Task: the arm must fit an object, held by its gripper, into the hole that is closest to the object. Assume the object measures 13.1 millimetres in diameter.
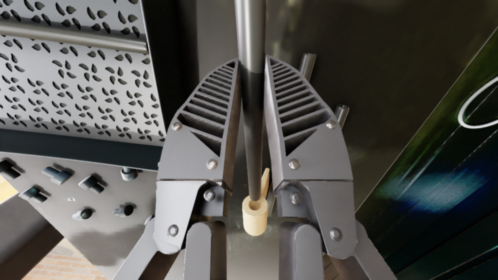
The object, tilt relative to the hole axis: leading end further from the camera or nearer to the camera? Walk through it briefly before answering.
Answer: If it were straight, the object would be seen about 39° from end-on
It's seen about 26° from end-on
Its rear end leans 39 - 26 = 13° nearer to the camera, so its leading end points further from the camera
=> Further
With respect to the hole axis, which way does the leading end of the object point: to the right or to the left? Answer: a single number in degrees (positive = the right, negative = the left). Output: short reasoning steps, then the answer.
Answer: Leading end at (255, 196)
50 mm back along its center line: (254, 171)
If it were straight, that would be at (254, 163)
The difference has a component of 0.5 px to the left
At about 1.03 px/mm, that's 0.5 / 1.03 = 0.5 mm
Its rear end leans asin(0.5 / 50) = 1° that way, so its leading end points to the right
=> 1
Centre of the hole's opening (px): (254, 204)
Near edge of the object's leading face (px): (255, 201)
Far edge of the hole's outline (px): (254, 198)
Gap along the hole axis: 14.6 mm
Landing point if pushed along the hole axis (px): (255, 204)
